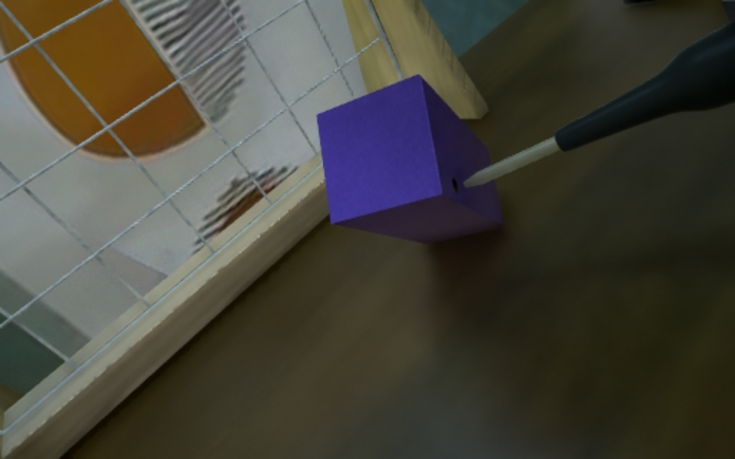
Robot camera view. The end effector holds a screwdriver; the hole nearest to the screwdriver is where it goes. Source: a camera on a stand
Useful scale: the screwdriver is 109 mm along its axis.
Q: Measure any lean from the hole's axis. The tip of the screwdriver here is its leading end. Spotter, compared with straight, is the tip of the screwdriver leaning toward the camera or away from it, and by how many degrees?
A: Away from the camera, 5°
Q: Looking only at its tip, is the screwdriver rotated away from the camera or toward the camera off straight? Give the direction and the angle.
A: Away from the camera, 5°
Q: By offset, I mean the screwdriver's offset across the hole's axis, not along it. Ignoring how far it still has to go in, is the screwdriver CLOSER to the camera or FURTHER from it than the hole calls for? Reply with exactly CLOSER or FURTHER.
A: FURTHER
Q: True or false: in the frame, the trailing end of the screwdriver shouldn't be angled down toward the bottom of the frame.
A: False
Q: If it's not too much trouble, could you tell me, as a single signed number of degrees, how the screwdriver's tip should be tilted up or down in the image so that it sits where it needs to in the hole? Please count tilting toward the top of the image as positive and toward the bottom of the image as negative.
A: +9°
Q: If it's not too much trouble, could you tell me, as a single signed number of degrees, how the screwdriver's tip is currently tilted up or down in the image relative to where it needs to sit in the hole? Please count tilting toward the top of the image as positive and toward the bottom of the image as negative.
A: -9°
